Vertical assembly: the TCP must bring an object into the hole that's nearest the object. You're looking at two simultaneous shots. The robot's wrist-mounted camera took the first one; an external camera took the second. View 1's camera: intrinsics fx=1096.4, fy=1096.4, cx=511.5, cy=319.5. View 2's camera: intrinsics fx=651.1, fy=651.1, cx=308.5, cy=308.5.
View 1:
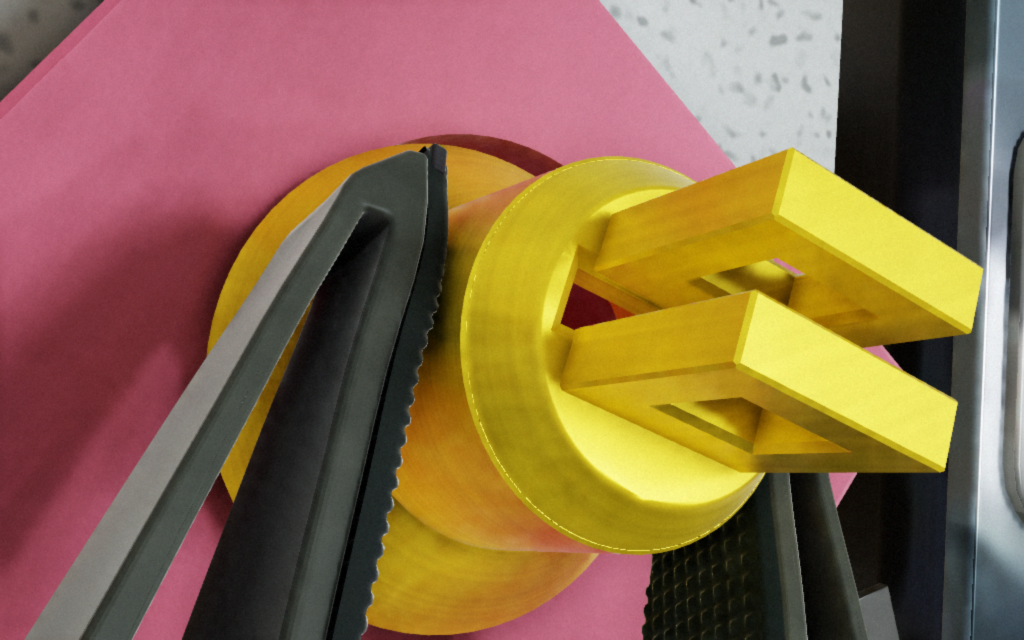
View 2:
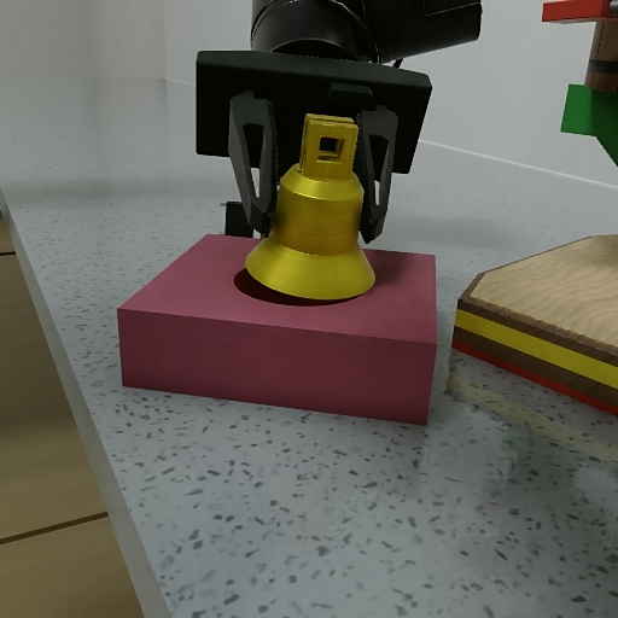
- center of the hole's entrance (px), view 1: [474, 370]
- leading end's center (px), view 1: [451, 382]
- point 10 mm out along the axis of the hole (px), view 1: [517, 375]
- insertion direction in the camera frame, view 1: [-0.49, -0.02, 0.87]
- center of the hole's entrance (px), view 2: [300, 281]
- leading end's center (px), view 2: [310, 268]
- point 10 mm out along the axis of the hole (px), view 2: [301, 257]
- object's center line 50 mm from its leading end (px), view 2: [327, 148]
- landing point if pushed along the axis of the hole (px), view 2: [310, 278]
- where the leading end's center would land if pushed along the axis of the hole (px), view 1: [433, 380]
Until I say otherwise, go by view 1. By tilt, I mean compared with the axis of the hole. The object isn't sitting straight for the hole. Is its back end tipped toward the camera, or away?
Toward
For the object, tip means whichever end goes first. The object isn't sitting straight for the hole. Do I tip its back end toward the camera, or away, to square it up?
Away
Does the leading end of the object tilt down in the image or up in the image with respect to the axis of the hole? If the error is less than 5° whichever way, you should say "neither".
down
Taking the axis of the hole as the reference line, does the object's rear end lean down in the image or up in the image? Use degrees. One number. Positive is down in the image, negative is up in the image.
-8
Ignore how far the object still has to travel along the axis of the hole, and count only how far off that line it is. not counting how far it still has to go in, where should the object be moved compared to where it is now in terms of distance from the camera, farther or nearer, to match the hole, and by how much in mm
farther, 5.0 mm
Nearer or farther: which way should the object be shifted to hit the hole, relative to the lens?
Farther
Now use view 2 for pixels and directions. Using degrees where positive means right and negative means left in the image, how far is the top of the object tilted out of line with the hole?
5°
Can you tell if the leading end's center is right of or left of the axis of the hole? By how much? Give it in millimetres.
right, 3.9 mm
